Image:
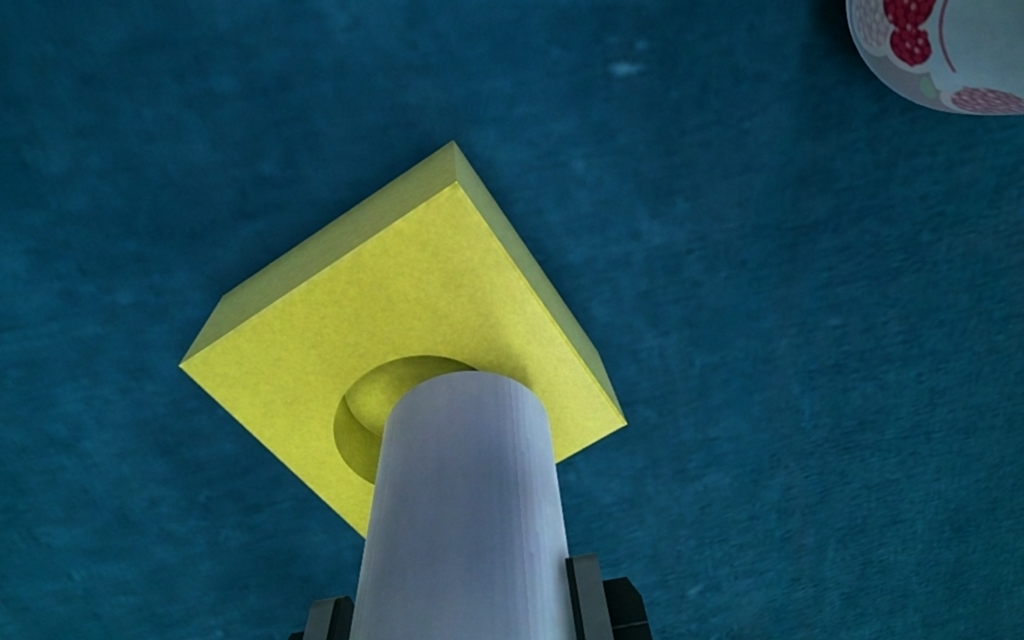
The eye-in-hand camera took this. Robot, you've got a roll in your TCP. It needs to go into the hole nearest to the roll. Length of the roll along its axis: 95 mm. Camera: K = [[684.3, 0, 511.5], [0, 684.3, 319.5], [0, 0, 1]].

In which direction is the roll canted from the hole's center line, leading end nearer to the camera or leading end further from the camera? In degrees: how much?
4° nearer
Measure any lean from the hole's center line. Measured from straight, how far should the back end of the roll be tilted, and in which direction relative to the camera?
4°, toward the camera
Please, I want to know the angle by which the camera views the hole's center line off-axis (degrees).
37
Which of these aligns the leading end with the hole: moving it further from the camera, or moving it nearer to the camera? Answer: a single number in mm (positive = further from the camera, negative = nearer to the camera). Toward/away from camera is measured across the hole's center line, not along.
4.9
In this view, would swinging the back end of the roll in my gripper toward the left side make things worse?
Yes
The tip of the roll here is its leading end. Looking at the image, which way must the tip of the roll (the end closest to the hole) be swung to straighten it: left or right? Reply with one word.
left
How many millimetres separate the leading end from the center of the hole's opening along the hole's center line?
11.1 mm
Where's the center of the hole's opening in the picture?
(421, 428)
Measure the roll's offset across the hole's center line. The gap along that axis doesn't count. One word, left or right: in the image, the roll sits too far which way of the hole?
right
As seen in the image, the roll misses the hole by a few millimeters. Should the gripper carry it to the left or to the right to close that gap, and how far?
To the left, 13.2 mm
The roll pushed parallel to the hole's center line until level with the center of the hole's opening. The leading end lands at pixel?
(465, 413)
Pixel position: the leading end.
(466, 436)
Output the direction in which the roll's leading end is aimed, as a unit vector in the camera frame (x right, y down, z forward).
[-0.05, -0.53, 0.85]
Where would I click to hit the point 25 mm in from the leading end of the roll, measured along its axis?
(466, 502)
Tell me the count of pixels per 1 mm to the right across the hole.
3.4
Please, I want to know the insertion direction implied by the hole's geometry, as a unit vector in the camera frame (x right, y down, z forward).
[-0.10, -0.46, 0.88]
